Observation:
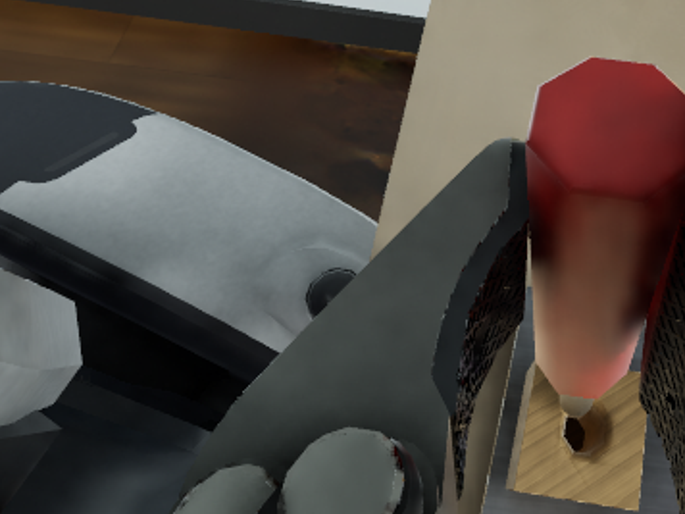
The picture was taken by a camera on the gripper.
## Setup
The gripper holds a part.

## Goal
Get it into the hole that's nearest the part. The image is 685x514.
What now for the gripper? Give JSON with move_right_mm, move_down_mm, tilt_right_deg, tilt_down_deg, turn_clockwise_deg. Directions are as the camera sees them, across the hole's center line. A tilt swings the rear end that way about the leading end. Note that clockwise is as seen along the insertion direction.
{"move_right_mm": 2.9, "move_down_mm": 6.6, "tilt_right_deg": 7, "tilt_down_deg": 7, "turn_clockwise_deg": 0}
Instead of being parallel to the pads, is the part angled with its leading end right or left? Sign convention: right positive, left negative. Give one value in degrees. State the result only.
1
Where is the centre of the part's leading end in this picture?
[576, 398]
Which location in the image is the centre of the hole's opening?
[586, 429]
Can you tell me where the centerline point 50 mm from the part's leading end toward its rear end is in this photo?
[585, 333]
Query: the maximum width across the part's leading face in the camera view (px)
37 px
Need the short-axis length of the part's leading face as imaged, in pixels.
34 px
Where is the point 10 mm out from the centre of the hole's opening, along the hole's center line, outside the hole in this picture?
[592, 426]
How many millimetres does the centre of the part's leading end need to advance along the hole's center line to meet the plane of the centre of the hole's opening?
Can't tell exactly when looking along the axis: about 0 to 4 mm. A look from the side would help.
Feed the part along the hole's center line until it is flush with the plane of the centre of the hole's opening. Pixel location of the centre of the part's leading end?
[575, 399]
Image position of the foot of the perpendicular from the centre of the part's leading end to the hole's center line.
[587, 428]
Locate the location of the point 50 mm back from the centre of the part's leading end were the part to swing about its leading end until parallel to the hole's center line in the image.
[616, 370]
